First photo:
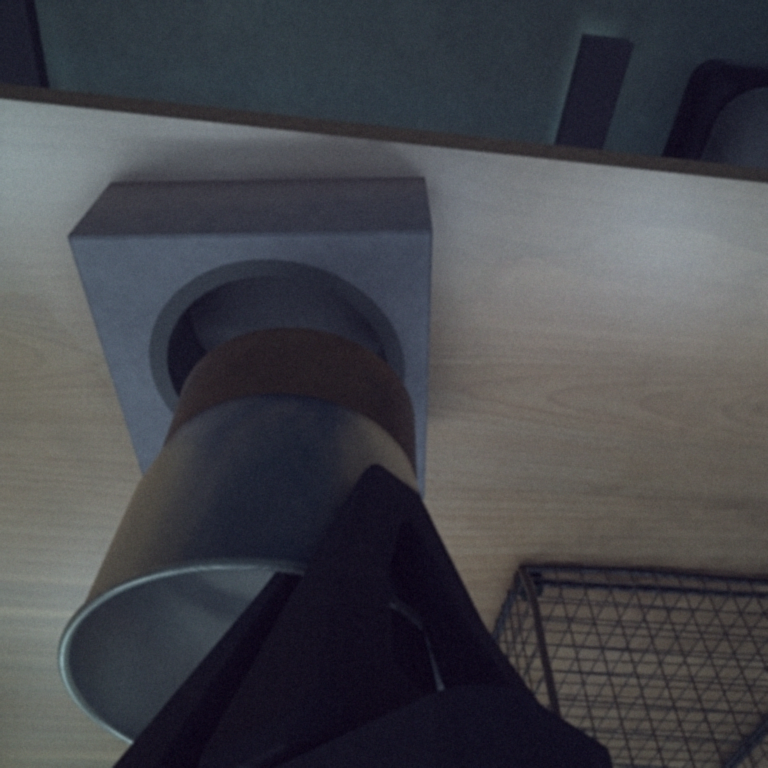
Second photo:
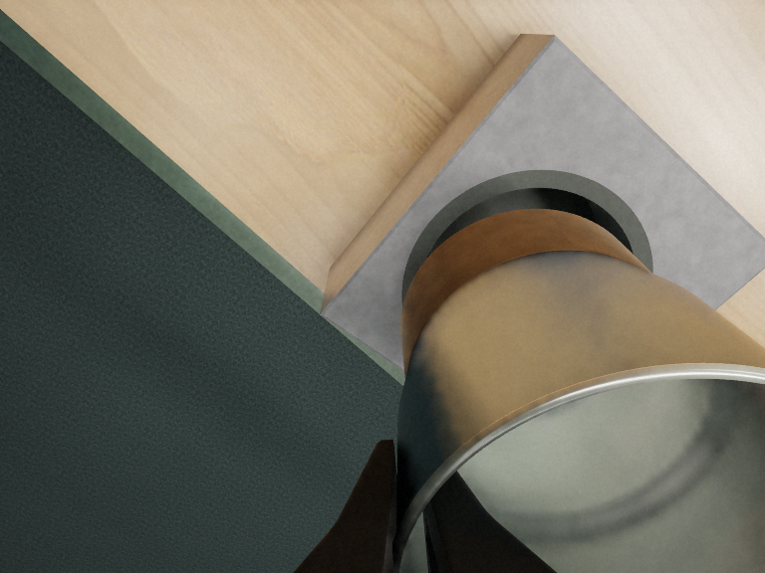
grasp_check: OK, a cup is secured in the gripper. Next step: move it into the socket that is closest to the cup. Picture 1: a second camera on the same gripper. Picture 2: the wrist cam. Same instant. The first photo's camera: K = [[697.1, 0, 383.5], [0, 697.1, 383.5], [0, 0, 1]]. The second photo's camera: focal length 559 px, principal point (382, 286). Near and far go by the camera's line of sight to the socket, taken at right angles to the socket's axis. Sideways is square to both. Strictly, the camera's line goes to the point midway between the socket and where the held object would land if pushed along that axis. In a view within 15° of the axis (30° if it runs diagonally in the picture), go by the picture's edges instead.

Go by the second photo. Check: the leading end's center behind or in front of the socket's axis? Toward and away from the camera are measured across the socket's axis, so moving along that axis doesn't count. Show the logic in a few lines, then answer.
The second photo: leading end at (520, 323), socket at (526, 293)
The first photo: leading end at (298, 424), socket at (278, 373)
Let g be the gap along the axis, d the offset away from the second photo's camera, and s the offset to the right in the second photo
s ≈ -5.7 mm
In the second photo it looks 7.0 mm out along the axis: 0.49 g + 0.87 d + 0.03 s = 7.0
In the first photo it looks 13.7 mm out along the axis: 0.61 g - 0.11 d + 0.79 s = 13.7
Solving: g = 28.4 mm, d = -7.8 mm
Answer: In front
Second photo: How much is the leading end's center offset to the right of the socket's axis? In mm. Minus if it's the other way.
-5.7
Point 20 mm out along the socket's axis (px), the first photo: (271, 412)
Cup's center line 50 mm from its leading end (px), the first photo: (278, 560)
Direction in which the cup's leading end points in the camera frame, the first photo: [0.00, -0.60, 0.80]
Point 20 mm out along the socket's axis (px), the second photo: (541, 321)
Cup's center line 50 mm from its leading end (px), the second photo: (576, 441)
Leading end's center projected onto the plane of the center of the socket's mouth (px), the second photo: (501, 282)
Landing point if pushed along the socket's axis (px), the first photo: (306, 367)
